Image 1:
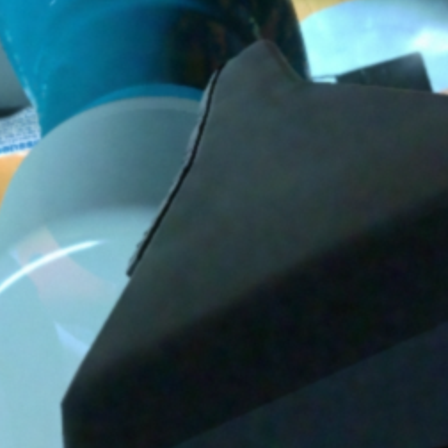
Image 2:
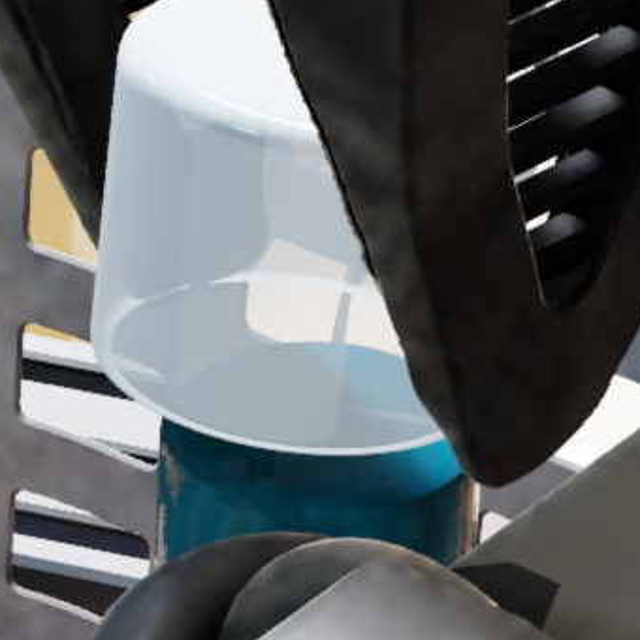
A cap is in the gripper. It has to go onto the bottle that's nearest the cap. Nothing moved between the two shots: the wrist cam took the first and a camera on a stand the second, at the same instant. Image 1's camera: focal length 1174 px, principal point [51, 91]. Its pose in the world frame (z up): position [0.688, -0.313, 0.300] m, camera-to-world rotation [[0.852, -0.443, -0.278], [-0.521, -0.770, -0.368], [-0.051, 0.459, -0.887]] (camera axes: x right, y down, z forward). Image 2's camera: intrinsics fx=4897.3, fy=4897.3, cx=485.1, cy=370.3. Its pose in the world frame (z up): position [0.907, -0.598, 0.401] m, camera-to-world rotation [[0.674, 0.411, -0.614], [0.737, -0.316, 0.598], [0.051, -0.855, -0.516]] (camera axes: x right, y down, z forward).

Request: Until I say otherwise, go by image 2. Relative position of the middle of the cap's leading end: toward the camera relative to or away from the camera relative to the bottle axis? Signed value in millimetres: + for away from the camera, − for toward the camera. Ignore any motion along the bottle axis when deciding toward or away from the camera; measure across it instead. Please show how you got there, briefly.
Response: Image 2: leading end at [295, 362], bottle at [321, 414]
Image 1: leading end at [158, 242], bottle at [158, 197]
Let g be the gap along the axis, d the offset away from image 2's camera, and s the offset to the right in image 2
s ≈ -2.3 mm
In image 2 it looks 4.1 mm out along the axis: 0.85 g + 0.52 d = 4.1
In image 1 it looks -0.3 mm across the axis (right is positive): -0.96 d + 0.27 s = -0.3
Solving: g = 5.0 mm, d = -0.3 mm
So: -0.3

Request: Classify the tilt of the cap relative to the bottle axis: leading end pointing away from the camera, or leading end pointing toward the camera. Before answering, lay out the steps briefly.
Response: Leading end at [295, 362]
10 mm back along its center line: [310, 249]
If it were straight, that would be at [299, 253]
The difference has a component of 5.6 px away from the camera
At about 6.29 px/mm, that's 5.6 / 6.29 = 0.9 mm
Its back end leans asin(0.9 / 10) = 5° that way, so its leading end points toward the camera
So: toward

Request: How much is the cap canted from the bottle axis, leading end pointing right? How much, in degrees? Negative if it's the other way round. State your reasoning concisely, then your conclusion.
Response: Leading end at [295, 362]
10 mm back along its center line: [310, 249]
If it were straight, that would be at [299, 253]
The difference has a component of 10.7 px right
At about 12.68 px/mm, that's 10.7 / 12.68 = 0.8 mm
Its back end leans asin(0.8 / 10) = 5° that way, so its leading end points left
So: -5

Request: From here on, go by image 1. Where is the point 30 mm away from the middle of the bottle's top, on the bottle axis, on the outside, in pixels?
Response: [168, 392]

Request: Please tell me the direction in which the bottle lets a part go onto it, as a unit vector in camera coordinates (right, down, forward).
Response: [0.05, -0.46, 0.89]

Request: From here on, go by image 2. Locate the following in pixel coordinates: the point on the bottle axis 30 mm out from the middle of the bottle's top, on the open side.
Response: [334, 84]

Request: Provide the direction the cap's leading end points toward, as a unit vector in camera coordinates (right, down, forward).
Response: [-0.13, 0.89, 0.43]

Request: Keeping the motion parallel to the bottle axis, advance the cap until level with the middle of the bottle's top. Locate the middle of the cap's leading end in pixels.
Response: [293, 415]

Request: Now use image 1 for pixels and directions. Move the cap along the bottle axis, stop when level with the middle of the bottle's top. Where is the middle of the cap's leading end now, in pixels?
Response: [156, 215]

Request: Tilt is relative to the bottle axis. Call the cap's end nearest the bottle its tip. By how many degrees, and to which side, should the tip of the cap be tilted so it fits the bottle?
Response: 4° to the left
